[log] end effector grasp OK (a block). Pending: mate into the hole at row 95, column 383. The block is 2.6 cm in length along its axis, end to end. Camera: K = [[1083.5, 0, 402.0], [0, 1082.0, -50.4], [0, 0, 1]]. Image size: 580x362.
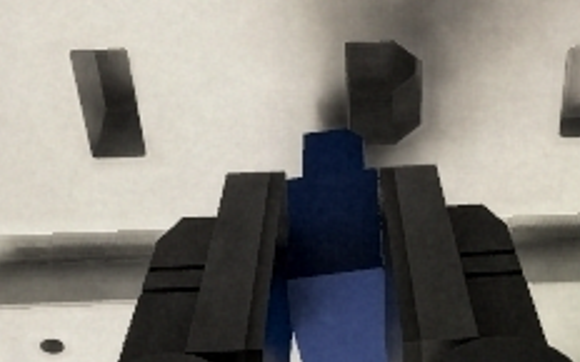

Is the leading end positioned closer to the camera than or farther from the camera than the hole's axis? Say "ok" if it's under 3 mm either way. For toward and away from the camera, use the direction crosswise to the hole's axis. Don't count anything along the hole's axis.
Farther
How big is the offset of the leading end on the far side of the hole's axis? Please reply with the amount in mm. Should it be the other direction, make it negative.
+11.1
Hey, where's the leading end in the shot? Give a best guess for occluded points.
[341, 173]
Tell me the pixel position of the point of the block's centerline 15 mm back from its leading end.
[342, 257]
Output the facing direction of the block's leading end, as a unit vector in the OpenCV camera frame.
[-0.06, -0.56, 0.83]
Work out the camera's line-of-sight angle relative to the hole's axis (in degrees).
41
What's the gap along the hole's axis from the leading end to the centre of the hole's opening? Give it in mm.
3.4 mm
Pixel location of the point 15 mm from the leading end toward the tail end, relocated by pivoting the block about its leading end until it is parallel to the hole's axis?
[341, 257]
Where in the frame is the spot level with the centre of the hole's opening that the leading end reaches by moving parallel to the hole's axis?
[341, 155]
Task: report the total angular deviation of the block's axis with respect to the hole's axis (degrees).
1
